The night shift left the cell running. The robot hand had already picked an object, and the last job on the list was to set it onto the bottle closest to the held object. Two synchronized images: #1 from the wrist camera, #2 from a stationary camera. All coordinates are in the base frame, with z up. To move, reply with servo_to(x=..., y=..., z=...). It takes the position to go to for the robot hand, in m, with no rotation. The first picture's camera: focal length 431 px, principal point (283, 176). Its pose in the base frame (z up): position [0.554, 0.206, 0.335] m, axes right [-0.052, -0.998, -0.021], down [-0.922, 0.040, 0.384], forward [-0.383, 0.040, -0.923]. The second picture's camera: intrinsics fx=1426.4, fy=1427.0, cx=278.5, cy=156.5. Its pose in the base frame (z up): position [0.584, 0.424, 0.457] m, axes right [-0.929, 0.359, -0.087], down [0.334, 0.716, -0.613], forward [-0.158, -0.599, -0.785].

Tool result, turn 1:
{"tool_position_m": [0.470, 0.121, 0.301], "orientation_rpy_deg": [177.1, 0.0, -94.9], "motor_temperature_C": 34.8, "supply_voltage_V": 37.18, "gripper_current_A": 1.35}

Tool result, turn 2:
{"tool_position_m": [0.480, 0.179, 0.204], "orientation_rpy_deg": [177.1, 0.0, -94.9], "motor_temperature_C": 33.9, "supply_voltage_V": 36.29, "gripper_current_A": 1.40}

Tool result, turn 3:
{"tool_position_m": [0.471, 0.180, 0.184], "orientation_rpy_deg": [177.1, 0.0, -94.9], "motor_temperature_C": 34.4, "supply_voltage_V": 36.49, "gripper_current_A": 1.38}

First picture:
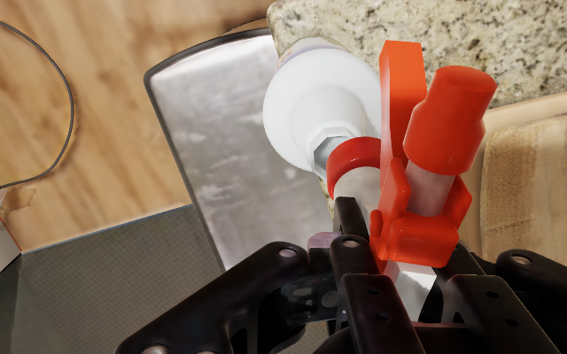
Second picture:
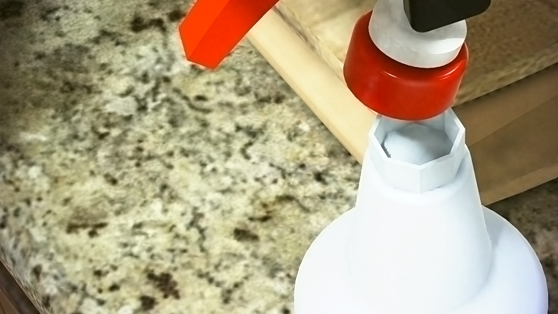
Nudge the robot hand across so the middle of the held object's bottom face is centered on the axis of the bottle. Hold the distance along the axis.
servo_to(x=0.471, y=0.190, z=0.184)

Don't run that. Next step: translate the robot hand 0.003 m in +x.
servo_to(x=0.474, y=0.180, z=0.184)

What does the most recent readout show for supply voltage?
36.49 V

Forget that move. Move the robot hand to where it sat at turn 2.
servo_to(x=0.480, y=0.179, z=0.204)
